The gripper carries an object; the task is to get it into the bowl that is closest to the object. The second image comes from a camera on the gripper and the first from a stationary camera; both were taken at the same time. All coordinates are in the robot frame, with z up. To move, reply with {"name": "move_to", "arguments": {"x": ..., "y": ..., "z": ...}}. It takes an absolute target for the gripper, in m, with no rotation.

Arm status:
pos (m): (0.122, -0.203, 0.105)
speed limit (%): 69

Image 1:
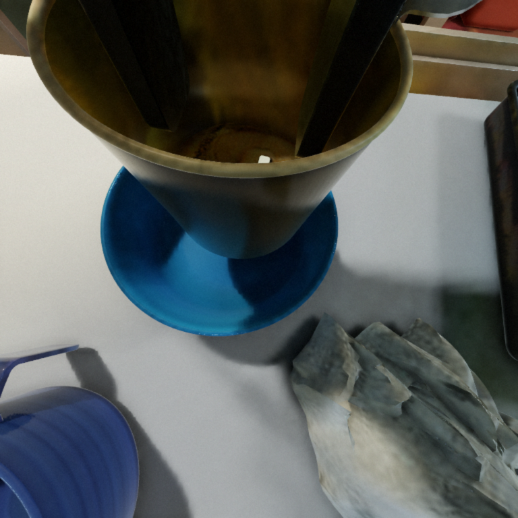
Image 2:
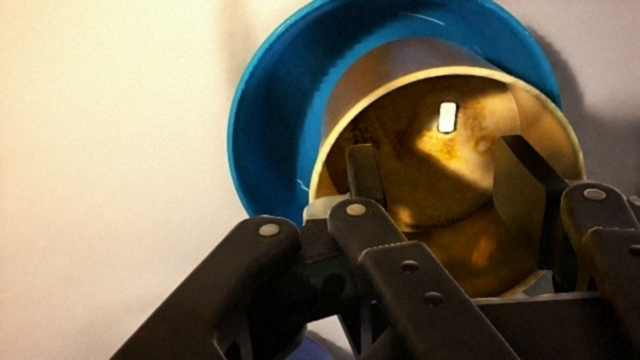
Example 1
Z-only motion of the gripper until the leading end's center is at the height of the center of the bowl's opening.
{"name": "move_to", "arguments": {"x": 0.122, "y": -0.203, "z": 0.103}}

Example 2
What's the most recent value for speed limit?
69%

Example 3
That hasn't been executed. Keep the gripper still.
{"name": "move_to", "arguments": {"x": 0.122, "y": -0.203, "z": 0.105}}
